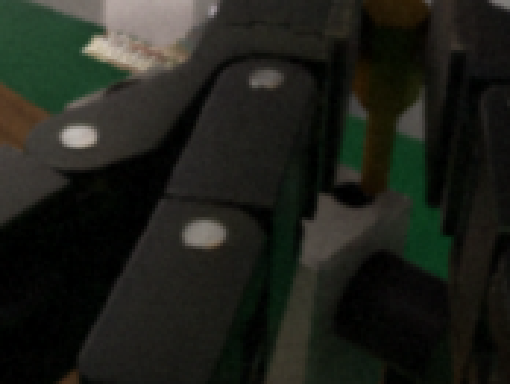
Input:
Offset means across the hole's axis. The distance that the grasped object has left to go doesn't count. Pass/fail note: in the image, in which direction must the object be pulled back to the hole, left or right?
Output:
Left
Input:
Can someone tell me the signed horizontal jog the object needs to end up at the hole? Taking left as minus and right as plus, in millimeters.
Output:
-3 mm
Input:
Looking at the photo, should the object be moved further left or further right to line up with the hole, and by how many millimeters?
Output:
Further left, 3 mm
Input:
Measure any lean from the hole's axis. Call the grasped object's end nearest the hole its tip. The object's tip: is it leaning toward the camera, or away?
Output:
away
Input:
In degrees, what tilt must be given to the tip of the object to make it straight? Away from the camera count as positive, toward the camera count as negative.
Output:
-14°
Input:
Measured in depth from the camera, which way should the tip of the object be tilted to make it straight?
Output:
Toward the camera
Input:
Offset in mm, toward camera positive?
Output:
-2 mm
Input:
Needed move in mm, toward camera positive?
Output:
2 mm
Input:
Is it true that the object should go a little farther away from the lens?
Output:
No
